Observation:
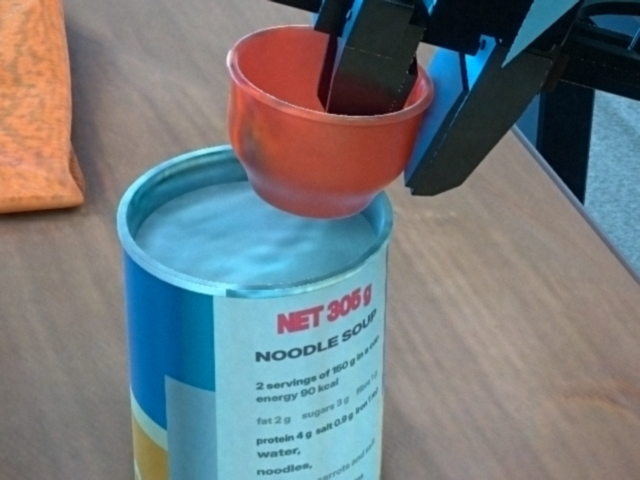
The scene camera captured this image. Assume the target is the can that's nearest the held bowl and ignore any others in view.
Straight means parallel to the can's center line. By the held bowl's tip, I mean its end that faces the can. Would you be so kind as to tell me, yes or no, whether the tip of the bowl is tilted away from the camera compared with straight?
No

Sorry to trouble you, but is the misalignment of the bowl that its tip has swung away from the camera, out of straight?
No

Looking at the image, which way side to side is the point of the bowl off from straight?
Left

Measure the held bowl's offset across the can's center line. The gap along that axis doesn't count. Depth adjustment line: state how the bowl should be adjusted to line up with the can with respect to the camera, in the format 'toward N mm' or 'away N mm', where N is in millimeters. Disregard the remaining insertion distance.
toward 3.2 mm

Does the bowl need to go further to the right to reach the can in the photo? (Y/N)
N

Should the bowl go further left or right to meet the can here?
left
